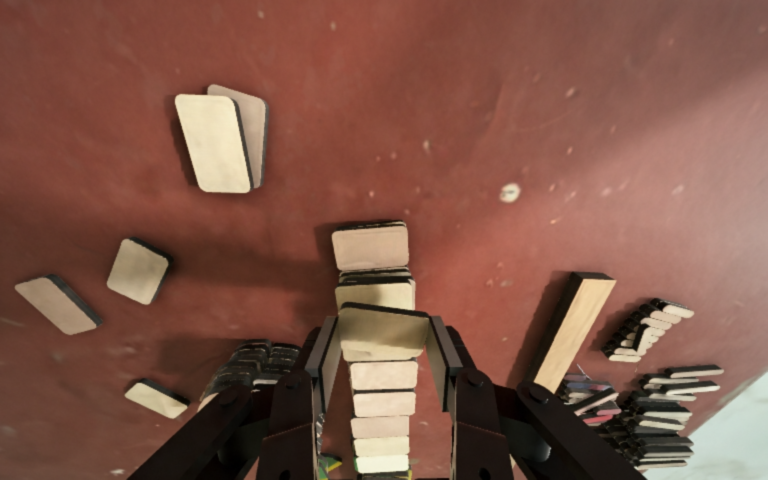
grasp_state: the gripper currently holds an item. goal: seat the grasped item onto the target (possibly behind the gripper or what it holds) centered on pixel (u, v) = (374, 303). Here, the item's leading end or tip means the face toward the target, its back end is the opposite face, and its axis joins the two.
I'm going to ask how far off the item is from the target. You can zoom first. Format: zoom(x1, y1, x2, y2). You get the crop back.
zoom(280, 250, 430, 400)
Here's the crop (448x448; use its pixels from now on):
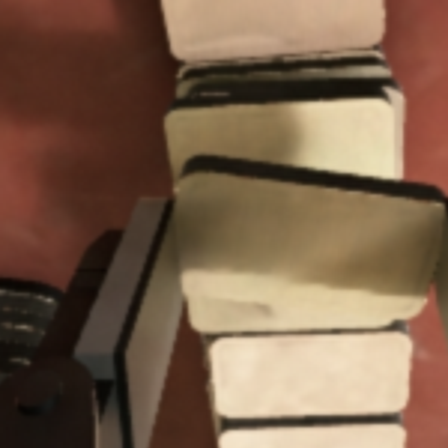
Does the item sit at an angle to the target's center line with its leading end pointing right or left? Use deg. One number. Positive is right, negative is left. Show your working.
Leading end at (306, 230)
10 mm back along its center line: (306, 274)
If it were straight, that would be at (307, 274)
The difference has a component of 0.8 px left
At about 5.89 px/mm, that's 0.8 / 5.89 = 0.1 mm
Its back end leans asin(0.1 / 10) = 1° that way, so its leading end points right
Answer: 1
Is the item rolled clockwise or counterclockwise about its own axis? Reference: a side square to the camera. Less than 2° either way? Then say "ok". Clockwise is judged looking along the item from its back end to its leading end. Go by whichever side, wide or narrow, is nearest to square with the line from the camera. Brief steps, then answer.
Across its leading end, its midline runs from (176, 213) to (432, 246)
Square to the camera, that would run from (175, 230) to (436, 229)
So it's rolled about 10° clockwise
Answer: clockwise
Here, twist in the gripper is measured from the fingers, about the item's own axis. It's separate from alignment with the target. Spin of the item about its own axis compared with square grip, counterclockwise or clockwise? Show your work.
Across its leading end, its midline runs from (176, 213) to (432, 246)
Square in the fingers, that would run from (176, 231) to (436, 228)
So it's rolled about 10° clockwise
Answer: clockwise
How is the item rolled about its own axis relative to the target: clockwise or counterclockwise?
clockwise
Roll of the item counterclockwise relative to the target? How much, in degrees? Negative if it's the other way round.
-13
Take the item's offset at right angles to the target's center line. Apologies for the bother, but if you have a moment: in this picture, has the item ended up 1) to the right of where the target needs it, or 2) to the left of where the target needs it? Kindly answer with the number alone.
1
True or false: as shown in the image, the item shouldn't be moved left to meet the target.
False
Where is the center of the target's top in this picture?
(282, 160)
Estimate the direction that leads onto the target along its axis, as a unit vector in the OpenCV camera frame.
[-0.02, -0.40, 0.92]
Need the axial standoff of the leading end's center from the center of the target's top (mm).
21.7
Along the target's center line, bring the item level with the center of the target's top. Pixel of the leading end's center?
(304, 153)
